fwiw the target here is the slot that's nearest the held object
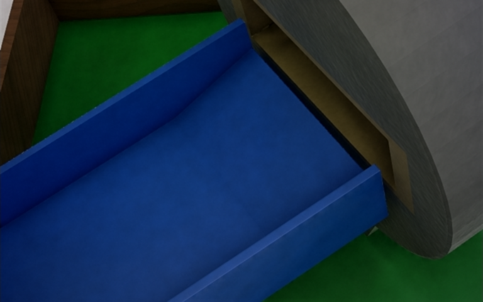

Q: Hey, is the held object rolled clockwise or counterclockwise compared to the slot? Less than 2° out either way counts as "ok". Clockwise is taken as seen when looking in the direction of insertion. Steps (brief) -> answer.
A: Across its leading end, its midline runs from [247, 42] to [385, 193]
Matched to the slot, that would run from [247, 41] to [385, 194]
So it's rolled about 1° counterclockwise
Answer: ok

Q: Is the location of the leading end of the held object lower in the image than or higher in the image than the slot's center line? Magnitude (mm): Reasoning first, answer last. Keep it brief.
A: Leading end at [311, 112], slot at [312, 82]
Gap along the axis ≈ 3.2 mm
Pushed straight in, it lands at [320, 107]
Its miss has a component of 24.4 px down in the image
Scale that way ≈ 3.18 px/mm
Offset = 24.4 / 3.18 = 7.7 mm
Answer: lower, 7.7 mm

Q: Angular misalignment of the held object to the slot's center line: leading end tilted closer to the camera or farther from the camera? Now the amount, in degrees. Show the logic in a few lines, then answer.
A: If it were straight, the held object would be seen about 77° from end-on
It's seen about 76° from end-on
Its back end leans 77 - 76 = 1° closer to the camera, so its leading end points farther from the camera
Answer: farther, 1°

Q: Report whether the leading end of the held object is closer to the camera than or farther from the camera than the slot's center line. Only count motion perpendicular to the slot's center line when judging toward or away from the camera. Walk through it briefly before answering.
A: Leading end at [311, 112], slot at [312, 82]
Gap along the axis ≈ 3.2 mm
Pushed straight in, it lands at [320, 107]
Its miss has a component of 7.5 px farther from the camera
Scale that way ≈ 0.78 px/mm
Offset = 7.5 / 0.78 = 9.6 mm
Answer: farther

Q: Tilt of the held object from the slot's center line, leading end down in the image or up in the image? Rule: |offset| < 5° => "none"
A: none

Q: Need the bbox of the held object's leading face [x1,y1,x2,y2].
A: [240, 17, 388, 215]

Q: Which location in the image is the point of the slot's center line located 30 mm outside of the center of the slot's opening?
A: [233, 135]

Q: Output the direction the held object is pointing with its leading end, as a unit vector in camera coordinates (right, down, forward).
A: [0.83, -0.54, 0.16]

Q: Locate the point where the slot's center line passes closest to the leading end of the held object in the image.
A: [304, 88]

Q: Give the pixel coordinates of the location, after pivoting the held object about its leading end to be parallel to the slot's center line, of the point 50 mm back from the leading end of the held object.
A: [181, 200]
